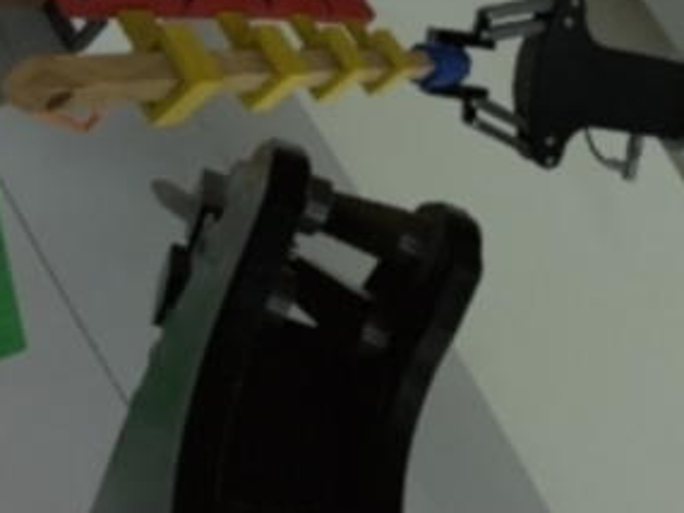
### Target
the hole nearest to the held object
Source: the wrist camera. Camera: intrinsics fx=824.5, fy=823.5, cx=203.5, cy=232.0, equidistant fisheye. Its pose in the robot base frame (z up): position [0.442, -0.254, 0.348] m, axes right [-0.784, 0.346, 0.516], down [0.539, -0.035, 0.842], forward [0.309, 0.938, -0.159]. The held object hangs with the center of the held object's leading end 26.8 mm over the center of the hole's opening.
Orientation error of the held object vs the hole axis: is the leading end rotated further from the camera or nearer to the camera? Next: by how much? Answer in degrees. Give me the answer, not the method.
Further, 19 deg
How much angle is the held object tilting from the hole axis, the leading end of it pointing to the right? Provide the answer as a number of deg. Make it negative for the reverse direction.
-19
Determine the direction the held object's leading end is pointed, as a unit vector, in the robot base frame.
[0.41, 0.17, -0.90]
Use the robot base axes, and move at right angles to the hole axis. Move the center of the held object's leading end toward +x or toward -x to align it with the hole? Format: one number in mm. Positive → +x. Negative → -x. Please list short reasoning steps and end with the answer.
Move to the right ≈ -8.0 mm, along [-0.93, 0.36, 0.00]
Move further from the camera ≈ 1.2 mm, along [0.36, 0.93, 0.00]
x: -8.0 × -0.93 + 1.2 × 0.36 = 7.9 mm
=> 7.9
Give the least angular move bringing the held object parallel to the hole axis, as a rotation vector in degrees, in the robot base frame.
[-10, 24, 0]
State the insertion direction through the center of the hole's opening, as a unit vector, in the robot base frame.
[0.00, 0.00, -1.00]
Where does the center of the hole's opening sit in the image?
(59, 99)
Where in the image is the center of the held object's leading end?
(153, 183)
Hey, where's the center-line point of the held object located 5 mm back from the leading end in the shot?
(170, 196)
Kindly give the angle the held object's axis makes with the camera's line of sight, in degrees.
60 deg
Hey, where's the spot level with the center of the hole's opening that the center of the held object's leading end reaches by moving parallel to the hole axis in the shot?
(90, 78)
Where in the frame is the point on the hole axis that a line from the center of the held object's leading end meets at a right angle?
(120, 204)
